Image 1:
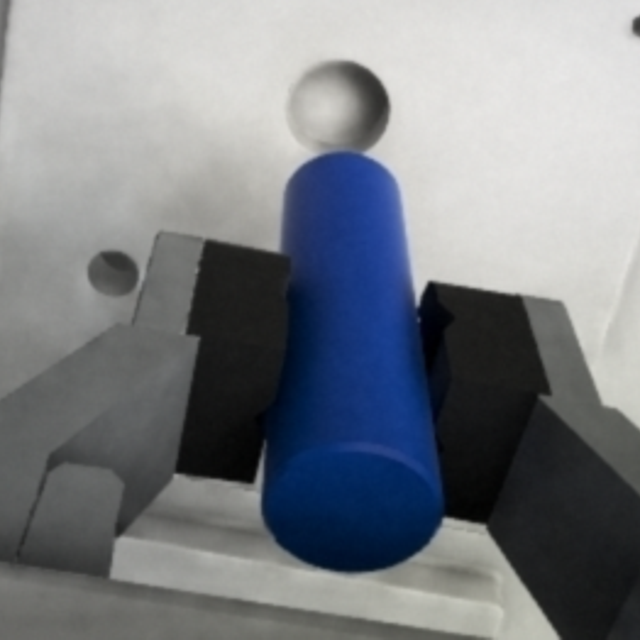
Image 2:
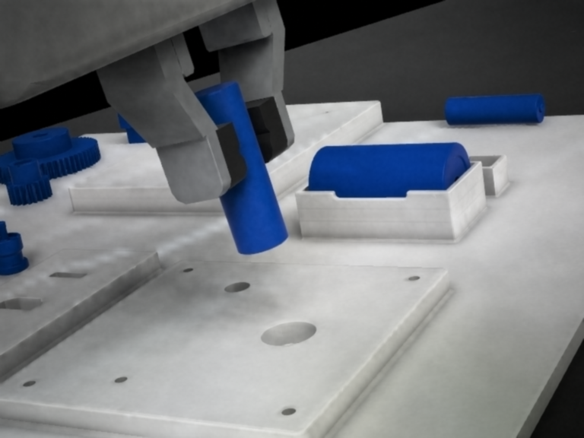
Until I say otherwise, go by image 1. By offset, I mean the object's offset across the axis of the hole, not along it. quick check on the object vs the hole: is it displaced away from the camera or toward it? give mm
away from the camera, 2.8 mm
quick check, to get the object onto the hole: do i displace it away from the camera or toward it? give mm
toward the camera, 2.8 mm
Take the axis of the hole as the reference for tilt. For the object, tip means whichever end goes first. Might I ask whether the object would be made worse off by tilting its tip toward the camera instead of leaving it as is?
Yes
